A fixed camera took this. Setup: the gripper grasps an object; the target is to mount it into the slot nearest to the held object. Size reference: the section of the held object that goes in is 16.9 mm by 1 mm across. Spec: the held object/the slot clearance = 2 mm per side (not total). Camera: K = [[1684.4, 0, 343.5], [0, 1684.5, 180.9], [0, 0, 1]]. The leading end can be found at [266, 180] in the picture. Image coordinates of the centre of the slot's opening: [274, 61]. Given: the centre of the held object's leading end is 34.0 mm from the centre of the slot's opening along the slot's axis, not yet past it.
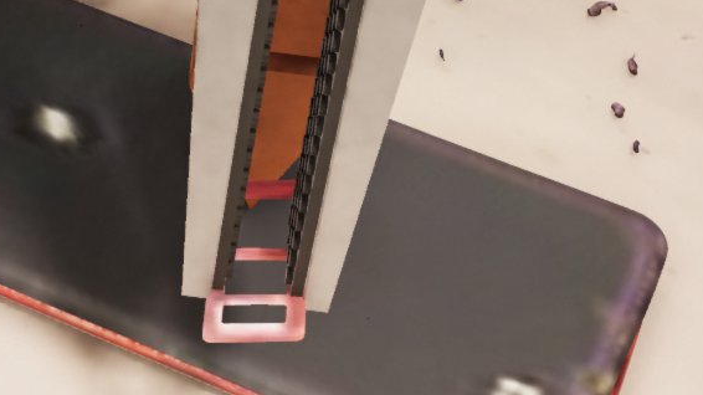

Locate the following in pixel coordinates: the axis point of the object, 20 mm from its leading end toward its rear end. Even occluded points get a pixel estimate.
[263, 257]

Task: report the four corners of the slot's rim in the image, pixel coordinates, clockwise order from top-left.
[220, 45], [330, 58], [326, 77], [217, 64]

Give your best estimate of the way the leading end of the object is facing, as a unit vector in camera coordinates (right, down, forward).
[-0.01, -0.64, 0.77]

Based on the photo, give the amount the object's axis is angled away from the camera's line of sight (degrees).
39.7

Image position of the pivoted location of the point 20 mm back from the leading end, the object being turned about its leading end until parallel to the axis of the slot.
[259, 268]

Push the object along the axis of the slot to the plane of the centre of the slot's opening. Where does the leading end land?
[275, 49]

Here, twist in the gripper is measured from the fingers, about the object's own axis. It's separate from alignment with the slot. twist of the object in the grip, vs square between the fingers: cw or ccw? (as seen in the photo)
ccw

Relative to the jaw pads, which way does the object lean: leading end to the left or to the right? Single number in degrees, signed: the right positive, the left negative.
-1.2

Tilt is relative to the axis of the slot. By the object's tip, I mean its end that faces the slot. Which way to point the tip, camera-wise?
Toward the camera.

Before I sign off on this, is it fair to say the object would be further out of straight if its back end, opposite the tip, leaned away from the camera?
No

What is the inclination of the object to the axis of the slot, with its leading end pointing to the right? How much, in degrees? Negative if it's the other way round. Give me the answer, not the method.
-1.4

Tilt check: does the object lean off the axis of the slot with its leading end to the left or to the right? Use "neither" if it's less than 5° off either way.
neither

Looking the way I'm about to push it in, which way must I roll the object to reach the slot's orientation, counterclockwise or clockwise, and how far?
Clockwise, 5.7°.

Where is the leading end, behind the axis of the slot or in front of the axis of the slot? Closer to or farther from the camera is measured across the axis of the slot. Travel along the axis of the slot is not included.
In front
